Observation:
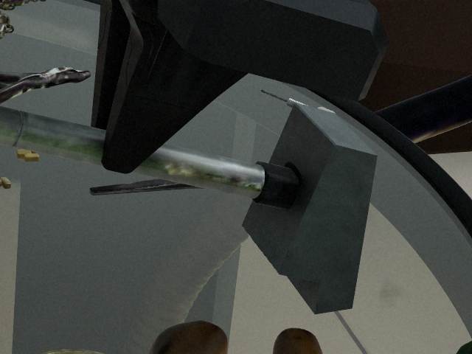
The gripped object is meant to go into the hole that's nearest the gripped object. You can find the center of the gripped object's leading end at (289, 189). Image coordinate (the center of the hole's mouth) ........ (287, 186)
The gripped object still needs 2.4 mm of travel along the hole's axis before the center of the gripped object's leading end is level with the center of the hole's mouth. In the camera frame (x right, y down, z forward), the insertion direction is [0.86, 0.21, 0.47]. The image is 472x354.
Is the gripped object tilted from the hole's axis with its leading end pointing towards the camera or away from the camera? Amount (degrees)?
0°

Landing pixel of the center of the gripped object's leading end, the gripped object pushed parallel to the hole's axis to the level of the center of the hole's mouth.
(295, 190)

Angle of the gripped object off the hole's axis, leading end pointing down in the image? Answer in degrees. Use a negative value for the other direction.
-1

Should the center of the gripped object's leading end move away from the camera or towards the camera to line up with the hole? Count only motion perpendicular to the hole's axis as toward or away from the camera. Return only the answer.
away

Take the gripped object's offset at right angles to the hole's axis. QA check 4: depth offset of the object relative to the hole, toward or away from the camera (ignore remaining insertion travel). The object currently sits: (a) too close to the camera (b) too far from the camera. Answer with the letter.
a

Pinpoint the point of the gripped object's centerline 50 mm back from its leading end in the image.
(170, 162)

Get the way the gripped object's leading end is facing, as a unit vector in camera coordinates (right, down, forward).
[0.87, 0.19, 0.46]

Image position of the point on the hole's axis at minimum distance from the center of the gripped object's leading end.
(282, 185)
